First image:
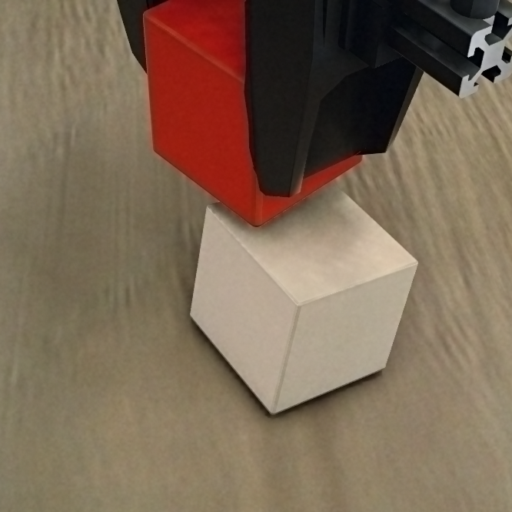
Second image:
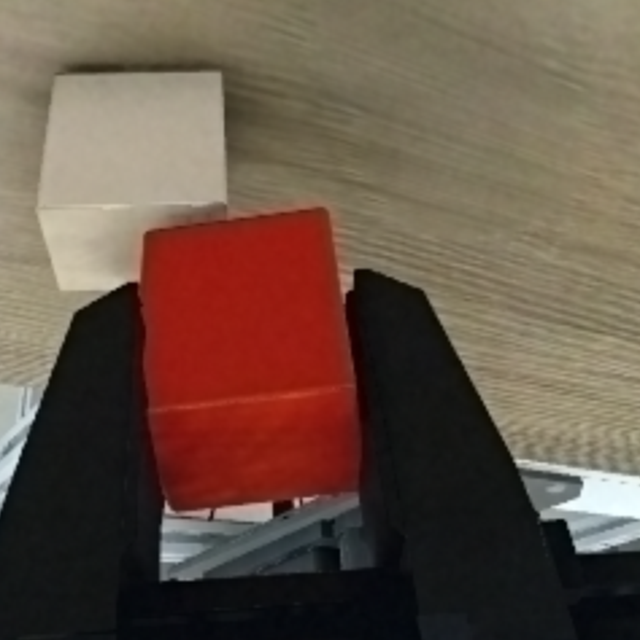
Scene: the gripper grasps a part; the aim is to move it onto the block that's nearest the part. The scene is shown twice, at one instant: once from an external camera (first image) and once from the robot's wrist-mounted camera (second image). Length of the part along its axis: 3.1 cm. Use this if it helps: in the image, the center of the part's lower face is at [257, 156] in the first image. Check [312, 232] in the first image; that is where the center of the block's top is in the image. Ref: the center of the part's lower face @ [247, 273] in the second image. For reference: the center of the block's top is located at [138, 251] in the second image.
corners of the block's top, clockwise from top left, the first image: [204, 202], [324, 171], [421, 262], [298, 305]
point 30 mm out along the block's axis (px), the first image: [347, 92]
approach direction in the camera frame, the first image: [-0.20, 0.75, 0.63]
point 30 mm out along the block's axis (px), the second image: [130, 437]
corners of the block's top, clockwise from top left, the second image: [33, 209], [229, 204], [227, 286], [58, 292]
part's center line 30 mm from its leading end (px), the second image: [256, 452]
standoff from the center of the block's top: 5.3 mm
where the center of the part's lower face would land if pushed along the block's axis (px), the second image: [246, 244]
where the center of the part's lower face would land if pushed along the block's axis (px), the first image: [253, 178]
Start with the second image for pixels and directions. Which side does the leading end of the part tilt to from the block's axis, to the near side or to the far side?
far side
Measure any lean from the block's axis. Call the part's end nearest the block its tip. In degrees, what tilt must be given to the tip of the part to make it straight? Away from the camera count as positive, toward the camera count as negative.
-11°
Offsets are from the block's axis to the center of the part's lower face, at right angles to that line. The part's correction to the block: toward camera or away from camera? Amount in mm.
Away from camera, 1.4 mm.
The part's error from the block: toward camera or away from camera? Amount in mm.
Toward camera, 1.4 mm.
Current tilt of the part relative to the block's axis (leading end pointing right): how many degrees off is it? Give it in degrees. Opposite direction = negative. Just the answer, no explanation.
1
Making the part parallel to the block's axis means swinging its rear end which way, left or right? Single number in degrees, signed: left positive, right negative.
-1
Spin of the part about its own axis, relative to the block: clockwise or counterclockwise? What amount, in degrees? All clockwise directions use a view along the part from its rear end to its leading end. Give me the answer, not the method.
counterclockwise, 10°
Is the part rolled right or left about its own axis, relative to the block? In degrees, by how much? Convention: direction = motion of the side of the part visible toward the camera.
left, 10°
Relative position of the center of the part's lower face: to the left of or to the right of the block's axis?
right
